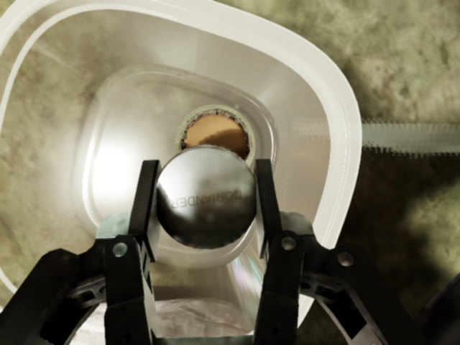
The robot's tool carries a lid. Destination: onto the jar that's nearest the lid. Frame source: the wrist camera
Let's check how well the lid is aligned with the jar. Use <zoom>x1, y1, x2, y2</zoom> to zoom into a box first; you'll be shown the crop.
<zoom>90, 75, 360, 345</zoom>
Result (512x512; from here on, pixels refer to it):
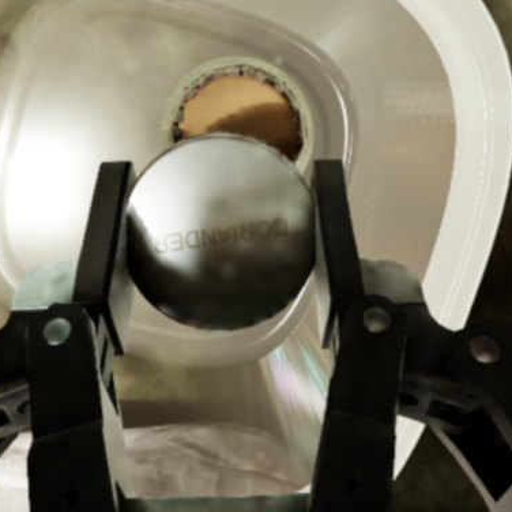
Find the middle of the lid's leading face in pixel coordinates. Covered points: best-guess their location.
(222, 225)
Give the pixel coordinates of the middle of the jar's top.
(237, 138)
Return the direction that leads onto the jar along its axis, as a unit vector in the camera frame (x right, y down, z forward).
[-0.03, -0.16, 0.99]
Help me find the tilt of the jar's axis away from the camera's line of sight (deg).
5
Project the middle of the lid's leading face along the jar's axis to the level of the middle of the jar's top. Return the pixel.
(223, 217)
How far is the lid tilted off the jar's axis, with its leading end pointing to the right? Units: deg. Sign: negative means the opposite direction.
0
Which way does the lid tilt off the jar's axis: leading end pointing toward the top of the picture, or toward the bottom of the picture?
down
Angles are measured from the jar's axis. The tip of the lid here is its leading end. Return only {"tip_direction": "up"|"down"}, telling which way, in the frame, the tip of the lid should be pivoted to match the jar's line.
{"tip_direction": "up"}
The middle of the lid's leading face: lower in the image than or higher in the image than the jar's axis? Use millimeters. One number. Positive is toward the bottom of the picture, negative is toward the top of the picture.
19.9
